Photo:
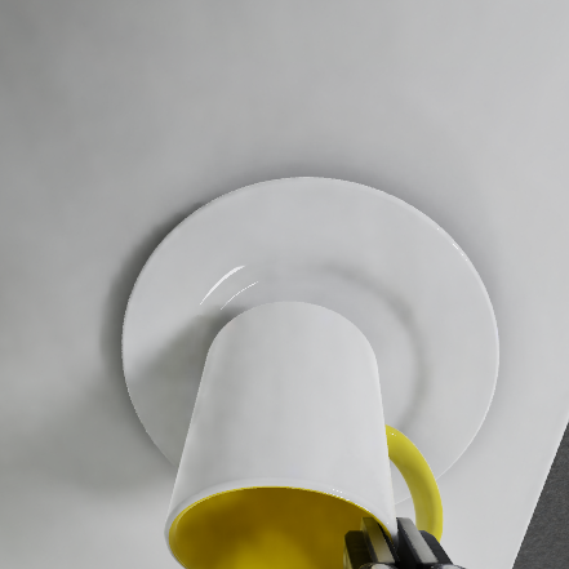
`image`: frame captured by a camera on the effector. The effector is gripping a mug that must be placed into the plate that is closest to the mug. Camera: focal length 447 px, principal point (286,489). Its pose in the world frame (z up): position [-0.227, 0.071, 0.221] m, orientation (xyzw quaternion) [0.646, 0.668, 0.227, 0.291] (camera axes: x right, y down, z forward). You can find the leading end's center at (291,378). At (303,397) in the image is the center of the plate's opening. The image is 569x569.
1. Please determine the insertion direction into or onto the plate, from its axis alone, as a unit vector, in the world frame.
[0.00, 0.00, -1.00]
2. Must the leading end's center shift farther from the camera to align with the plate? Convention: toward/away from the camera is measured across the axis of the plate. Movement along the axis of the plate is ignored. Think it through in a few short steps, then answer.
Leading end at (291,378), plate at (303,397)
Gap along the axis ≈ 7.2 mm
Pushed straight in, it lands at (292,371)
Its miss has a component of 24.3 px closer to the camera
Scale that way ≈ 1.76 px/mm
Offset = 24.3 / 1.76 = 13.8 mm
Answer: yes
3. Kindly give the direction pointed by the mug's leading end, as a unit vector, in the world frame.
[-0.17, -0.05, -0.99]
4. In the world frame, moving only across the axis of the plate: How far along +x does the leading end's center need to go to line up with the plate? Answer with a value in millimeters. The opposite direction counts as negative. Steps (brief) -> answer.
Move right ≈ 7.4 mm, along [0.12, 0.99, 0.00]
Move farther from the camera ≈ 13.8 mm, along [0.99, -0.12, 0.00]
x: 7.4 × 0.12 + 13.8 × 0.99 = 14.6 mm
Answer: 14.6
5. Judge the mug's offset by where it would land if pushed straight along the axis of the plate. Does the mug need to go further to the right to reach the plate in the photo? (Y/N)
Y
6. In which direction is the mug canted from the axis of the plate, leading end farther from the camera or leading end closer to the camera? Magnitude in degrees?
closer, 9°
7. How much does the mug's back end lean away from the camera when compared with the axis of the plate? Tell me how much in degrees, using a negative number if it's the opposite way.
9
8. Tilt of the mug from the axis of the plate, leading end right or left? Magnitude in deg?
left, 4°
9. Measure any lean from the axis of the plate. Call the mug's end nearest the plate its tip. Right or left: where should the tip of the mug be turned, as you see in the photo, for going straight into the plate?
right
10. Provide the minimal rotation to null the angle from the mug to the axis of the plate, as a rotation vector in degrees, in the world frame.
[3, -10, 0]
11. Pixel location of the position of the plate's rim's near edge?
(336,194)
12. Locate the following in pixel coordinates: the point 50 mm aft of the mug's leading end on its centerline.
(286,456)
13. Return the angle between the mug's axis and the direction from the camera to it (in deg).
39°
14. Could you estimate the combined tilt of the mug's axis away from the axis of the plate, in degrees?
10°
